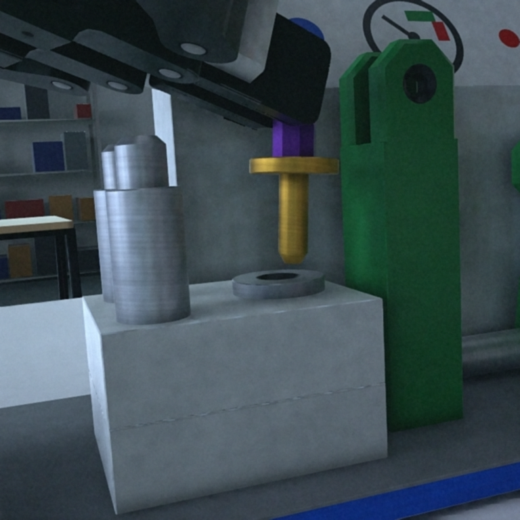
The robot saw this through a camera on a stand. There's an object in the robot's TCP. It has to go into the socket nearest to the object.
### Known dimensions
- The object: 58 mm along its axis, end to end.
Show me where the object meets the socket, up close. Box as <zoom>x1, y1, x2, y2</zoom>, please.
<zoom>220, 180, 400, 360</zoom>
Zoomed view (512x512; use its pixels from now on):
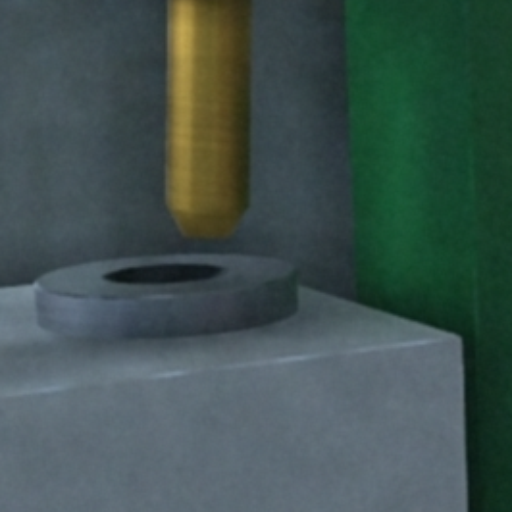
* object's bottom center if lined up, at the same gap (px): (162, 231)
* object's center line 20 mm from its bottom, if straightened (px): (196, 25)
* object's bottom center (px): (207, 235)

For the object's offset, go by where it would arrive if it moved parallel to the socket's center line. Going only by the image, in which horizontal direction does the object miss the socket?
Rightward

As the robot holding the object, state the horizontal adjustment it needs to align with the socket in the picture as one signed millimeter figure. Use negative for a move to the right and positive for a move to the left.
+4.3 mm
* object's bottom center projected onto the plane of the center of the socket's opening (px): (209, 279)
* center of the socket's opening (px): (164, 273)
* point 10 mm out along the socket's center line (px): (159, 173)

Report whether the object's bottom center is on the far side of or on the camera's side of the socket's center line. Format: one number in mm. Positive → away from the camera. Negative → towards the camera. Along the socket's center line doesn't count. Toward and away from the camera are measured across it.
-5.0

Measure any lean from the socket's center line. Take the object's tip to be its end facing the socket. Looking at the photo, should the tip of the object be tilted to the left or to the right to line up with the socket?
To the right.

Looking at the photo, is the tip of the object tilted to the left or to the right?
To the left.
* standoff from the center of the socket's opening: 4.3 mm
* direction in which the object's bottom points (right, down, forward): [-0.01, 1.00, 0.10]
